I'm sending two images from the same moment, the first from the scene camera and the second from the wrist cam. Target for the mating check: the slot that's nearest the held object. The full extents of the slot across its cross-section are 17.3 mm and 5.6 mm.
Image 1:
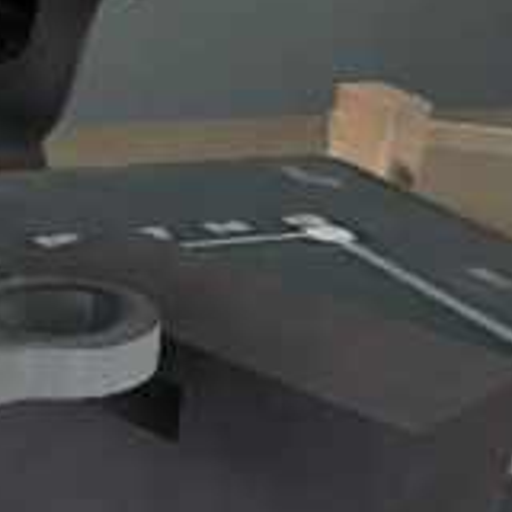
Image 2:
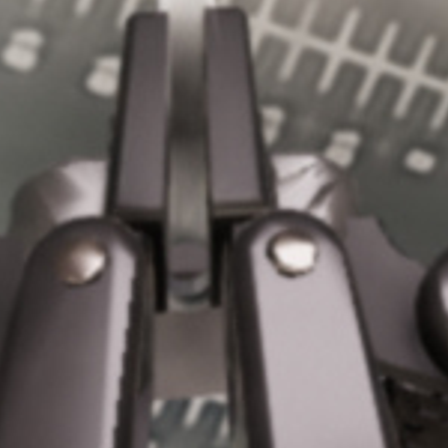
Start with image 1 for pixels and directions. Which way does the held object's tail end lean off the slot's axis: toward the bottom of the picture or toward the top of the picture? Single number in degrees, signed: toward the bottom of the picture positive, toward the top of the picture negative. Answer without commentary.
-2
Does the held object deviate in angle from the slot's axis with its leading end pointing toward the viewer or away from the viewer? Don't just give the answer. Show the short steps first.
If it were straight, the held object would be seen about 44° from end-on
It's seen about 47° from end-on
Its tail end leans 47 - 44 = 3° away from the viewer, so its leading end points toward the viewer
Final answer: toward
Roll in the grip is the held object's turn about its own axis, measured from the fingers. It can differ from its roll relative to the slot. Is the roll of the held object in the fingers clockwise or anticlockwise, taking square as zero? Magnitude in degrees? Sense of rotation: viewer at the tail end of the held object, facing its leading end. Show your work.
Across its leading end, its midline runs from [129, 335] to [133, 291]
Square in the fingers, that would run from [130, 335] to [132, 291]
So it's rolled about 1° clockwise
Final answer: clockwise, 1°
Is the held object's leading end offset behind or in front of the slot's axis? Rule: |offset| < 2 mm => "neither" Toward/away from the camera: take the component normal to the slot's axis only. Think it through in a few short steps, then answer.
Image 1: leading end at [131, 313], slot at [105, 383]
Image 2: leading end at [186, 303], slot at [207, 279]
Let g be the gap along the axis, d the offset away from image 1's camera, and s the offset downward in image 1
s ≈ -4.9 mm
In image 1 it looks -4.3 mm out along the axis: 0.72 g + 0.7 d + 0.02 s = -4.3
In image 2 it looks -4.1 mm across the axis (right is positive): 0.85 d - 0.53 s = -4.1
Solving: g = 1.8 mm, d = -7.9 mm
Final answer: in front
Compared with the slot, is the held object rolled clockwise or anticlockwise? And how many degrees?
anticlockwise, 1°
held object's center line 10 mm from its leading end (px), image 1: [43, 340]
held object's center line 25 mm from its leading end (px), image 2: [186, 174]
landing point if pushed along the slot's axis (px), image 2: [186, 312]
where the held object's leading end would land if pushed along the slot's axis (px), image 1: [145, 308]
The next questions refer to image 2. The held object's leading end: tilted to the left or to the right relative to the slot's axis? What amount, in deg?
left, 4°
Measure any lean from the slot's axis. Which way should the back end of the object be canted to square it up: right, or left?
It should be canted left.
